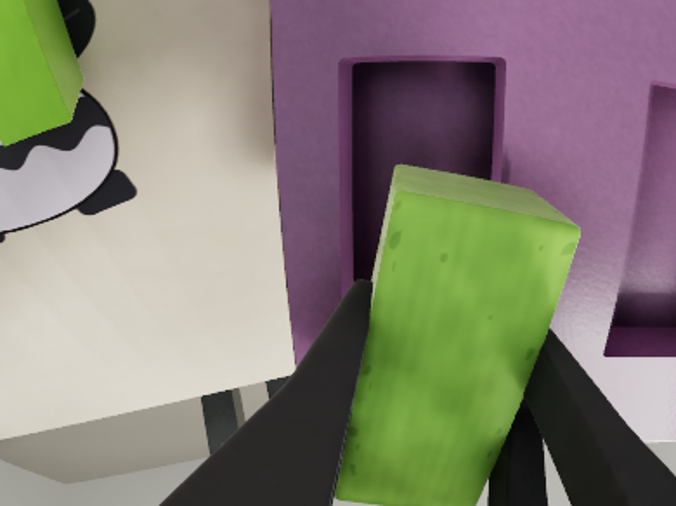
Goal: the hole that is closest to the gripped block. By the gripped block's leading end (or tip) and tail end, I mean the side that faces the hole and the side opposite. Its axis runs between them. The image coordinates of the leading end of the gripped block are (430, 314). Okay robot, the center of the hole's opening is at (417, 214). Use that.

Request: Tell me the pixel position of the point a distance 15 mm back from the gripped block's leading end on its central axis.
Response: (435, 350)

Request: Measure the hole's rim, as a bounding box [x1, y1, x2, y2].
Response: [332, 56, 506, 353]

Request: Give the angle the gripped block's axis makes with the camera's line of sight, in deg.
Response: 27

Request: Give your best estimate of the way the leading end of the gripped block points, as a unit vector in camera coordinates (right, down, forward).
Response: [0.01, -0.46, 0.89]

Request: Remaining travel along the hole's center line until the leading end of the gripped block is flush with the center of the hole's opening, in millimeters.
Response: Unclear from nearly end-on: probably 6 to 17 mm. A look from the side would help.

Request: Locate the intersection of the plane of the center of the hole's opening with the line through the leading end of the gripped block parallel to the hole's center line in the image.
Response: (431, 299)

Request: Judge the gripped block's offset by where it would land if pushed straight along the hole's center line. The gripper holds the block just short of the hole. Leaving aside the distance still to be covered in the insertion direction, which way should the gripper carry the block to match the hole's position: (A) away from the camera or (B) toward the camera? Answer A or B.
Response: B

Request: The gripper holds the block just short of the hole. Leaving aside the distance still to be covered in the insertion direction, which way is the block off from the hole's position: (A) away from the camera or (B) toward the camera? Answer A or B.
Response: A

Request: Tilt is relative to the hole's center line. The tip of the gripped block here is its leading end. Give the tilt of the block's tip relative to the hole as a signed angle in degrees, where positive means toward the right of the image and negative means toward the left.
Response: -4°

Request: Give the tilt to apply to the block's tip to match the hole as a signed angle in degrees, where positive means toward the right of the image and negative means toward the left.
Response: +4°

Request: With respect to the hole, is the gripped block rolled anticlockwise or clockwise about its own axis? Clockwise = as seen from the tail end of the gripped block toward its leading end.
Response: clockwise
